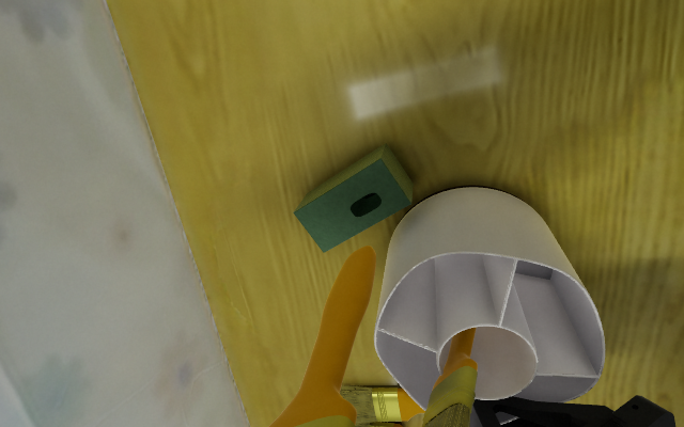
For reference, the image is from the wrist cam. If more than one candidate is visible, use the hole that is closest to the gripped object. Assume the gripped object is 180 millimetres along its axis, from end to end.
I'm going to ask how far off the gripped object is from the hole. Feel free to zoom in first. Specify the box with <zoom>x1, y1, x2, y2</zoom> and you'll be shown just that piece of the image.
<zoom>270, 170, 450, 350</zoom>
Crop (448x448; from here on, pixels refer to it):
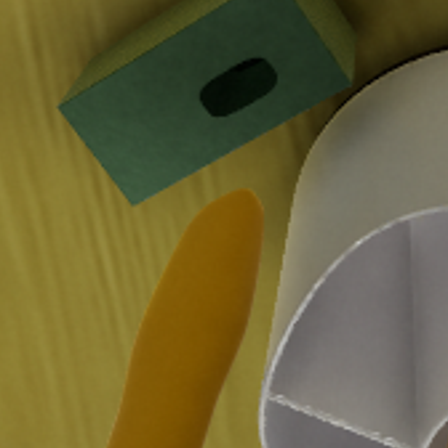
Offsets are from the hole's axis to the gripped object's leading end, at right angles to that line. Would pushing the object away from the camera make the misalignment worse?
Yes
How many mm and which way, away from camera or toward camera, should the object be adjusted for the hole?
1 mm toward the camera.
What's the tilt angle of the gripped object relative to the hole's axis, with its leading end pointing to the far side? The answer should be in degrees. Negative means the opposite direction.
-2.0
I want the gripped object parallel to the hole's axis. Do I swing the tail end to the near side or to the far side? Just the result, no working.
Near side
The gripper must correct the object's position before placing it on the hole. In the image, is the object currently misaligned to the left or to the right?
To the right
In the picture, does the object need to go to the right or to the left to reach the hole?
It needs to go to the left.
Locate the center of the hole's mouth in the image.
(238, 87)
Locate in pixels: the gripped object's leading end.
(231, 202)
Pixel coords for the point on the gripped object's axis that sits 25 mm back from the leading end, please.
(212, 264)
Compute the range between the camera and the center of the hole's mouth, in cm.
28.9 cm
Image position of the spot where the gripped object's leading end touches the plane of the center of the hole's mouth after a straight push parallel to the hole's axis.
(260, 99)
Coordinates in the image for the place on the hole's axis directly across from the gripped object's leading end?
(204, 188)
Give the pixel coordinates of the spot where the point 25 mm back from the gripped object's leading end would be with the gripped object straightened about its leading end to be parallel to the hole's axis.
(215, 261)
